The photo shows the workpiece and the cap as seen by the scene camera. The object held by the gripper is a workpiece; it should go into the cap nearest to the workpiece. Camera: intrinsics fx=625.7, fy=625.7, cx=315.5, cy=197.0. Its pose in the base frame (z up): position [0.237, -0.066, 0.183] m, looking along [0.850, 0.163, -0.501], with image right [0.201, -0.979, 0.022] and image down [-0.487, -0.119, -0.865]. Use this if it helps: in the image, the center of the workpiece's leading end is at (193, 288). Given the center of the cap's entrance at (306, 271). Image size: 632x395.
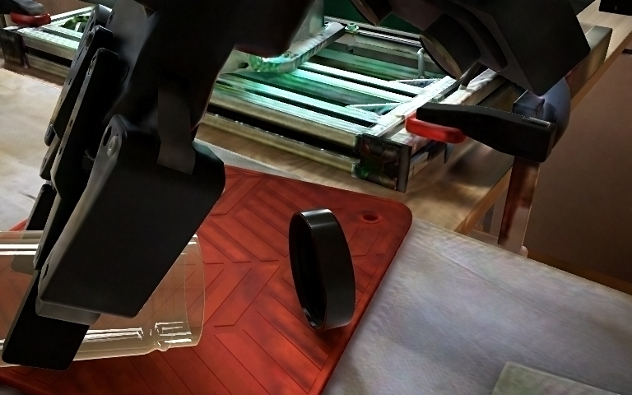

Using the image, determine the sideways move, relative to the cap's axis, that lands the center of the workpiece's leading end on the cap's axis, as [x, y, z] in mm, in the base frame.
[-5.0, -3.0, 2.0]
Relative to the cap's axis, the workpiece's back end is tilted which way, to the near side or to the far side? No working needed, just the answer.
near side
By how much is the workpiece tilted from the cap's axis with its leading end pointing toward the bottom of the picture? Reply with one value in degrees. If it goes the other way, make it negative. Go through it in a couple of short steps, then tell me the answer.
Leading end at (193, 288)
50 mm back along its center line: (57, 295)
If it were straight, that would be at (59, 313)
The difference has a component of 18.7 px toward the top of the picture
At about 2.71 px/mm, that's 18.7 / 2.71 = 6.9 mm
Its back end leans asin(6.9 / 50) = 8° that way, so its leading end points toward the bottom of the picture
So: +8
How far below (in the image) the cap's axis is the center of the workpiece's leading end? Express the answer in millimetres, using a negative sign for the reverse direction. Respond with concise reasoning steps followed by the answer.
Leading end at (193, 288), cap at (306, 271)
Gap along the axis ≈ 45.2 mm
Pushed straight in, it lands at (301, 267)
Its miss has a component of 5.0 px toward the top of the picture
Scale that way ≈ 2.43 px/mm
Offset = 5.0 / 2.43 = 2.1 mm
So: -2.1
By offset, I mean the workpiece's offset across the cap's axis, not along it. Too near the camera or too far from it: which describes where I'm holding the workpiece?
Too far from it.
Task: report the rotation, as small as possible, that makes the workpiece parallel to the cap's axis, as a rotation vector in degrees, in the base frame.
[-8, -5, 0]
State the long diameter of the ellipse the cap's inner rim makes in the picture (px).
115 px
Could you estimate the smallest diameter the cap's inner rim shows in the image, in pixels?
30 px
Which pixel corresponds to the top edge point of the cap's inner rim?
(295, 214)
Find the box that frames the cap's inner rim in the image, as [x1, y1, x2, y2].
[289, 214, 325, 328]
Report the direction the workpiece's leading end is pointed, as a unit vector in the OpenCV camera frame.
[0.93, 0.00, 0.37]
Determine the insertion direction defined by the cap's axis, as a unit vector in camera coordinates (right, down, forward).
[0.94, -0.15, 0.29]
